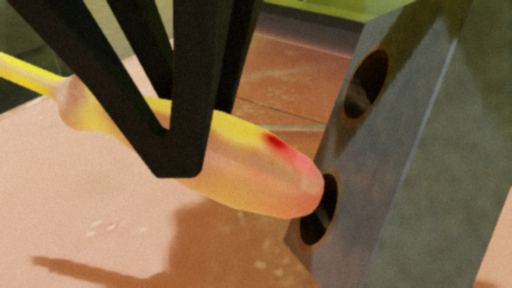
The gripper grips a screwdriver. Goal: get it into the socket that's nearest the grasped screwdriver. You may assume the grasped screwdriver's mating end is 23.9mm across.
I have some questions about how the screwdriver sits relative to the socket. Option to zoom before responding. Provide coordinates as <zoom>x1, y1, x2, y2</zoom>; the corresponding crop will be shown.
<zoom>180, 88, 380, 288</zoom>
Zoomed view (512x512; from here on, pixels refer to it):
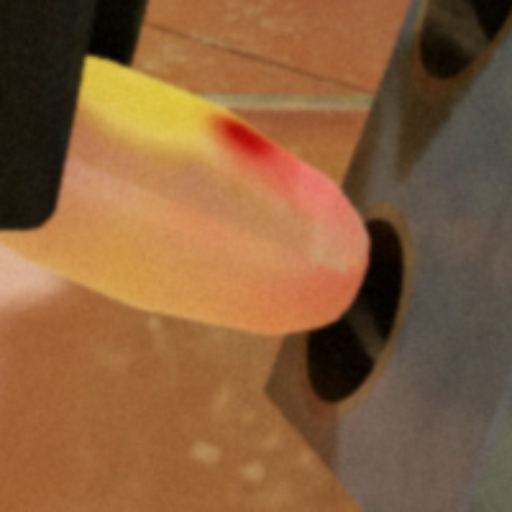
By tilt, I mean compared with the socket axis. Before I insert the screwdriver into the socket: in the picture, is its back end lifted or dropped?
Lifted
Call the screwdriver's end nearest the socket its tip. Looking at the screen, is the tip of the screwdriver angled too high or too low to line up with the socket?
Too low
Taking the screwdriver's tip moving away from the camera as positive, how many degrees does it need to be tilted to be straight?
17°
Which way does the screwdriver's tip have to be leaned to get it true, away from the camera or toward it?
Away
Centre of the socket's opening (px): (352, 308)
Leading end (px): (361, 282)
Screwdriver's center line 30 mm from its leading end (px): (144, 192)
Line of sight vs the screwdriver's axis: 82°
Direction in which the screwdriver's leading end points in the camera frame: [0.92, 0.38, -0.06]
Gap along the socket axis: 1.0 mm
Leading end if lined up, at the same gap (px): (344, 306)
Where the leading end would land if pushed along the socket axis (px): (368, 285)
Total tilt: 17°
